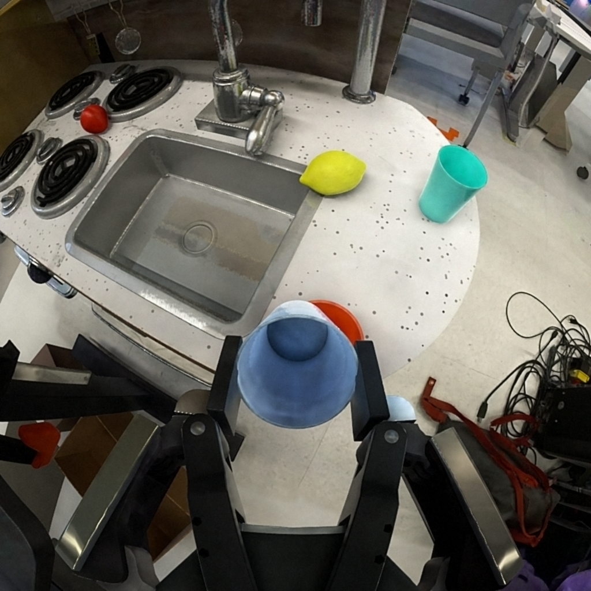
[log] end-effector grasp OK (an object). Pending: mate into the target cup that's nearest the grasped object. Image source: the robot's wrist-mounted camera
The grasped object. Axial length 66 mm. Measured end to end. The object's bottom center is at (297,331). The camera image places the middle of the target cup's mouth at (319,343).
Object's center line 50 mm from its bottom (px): (296,361)
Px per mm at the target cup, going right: 1.6
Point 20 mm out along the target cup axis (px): (322,338)
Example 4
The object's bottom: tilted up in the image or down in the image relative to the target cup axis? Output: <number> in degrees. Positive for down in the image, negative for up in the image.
-25
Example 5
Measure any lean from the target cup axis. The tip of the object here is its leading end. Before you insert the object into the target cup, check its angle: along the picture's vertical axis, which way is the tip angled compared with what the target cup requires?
Up
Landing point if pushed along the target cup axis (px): (297,335)
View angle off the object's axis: 15°
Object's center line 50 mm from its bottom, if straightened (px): (297,311)
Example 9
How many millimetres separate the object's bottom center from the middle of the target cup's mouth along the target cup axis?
Can't tell exactly from nearly end-on: roughly 0 to 17 mm. A look from the side would help.
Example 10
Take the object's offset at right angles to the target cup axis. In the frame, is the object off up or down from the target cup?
up
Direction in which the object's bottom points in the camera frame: [0.01, -0.14, 0.99]
